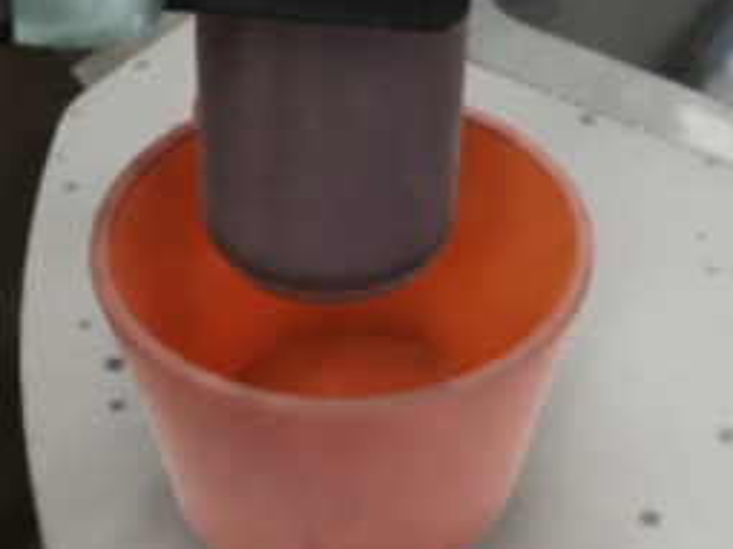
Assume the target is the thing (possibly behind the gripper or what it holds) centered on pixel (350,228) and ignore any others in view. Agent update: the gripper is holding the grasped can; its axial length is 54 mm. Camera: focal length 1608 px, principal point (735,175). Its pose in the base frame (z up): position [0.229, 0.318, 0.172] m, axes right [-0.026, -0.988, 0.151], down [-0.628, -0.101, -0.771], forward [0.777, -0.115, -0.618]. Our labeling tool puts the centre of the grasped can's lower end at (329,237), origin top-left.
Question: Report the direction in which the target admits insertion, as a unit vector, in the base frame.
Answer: [0.00, 0.00, -1.00]
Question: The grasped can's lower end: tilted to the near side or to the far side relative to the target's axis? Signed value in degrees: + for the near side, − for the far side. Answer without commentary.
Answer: 3
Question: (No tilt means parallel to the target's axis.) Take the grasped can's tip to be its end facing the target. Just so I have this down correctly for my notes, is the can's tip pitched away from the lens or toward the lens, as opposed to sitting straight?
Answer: Toward
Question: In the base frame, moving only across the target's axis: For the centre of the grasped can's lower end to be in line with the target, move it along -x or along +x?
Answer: +x
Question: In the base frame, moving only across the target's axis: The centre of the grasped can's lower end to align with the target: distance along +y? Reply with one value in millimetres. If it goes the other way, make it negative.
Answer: -1.5
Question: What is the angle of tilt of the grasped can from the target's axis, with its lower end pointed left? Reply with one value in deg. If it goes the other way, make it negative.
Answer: 1
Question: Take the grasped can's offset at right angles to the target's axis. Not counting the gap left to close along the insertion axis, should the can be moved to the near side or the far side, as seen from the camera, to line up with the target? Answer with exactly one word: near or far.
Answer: far
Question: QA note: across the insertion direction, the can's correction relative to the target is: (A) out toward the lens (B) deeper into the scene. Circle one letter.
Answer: B
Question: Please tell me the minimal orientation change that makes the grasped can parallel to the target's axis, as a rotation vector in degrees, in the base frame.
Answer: [-1, -3, 0]
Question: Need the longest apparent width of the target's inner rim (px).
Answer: 465 px
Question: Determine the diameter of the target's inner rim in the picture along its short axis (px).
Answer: 300 px
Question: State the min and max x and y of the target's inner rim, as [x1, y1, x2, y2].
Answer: [110, 94, 576, 394]
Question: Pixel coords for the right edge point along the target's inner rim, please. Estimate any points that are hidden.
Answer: (575,226)
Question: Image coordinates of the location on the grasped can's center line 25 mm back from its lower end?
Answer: (333,53)
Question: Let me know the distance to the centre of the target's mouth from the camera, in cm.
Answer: 19.7 cm
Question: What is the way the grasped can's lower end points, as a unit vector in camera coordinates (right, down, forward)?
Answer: [-0.16, 0.80, 0.57]
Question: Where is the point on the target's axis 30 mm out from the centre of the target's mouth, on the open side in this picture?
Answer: (351,18)
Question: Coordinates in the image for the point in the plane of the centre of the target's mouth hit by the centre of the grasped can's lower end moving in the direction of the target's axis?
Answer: (329,258)
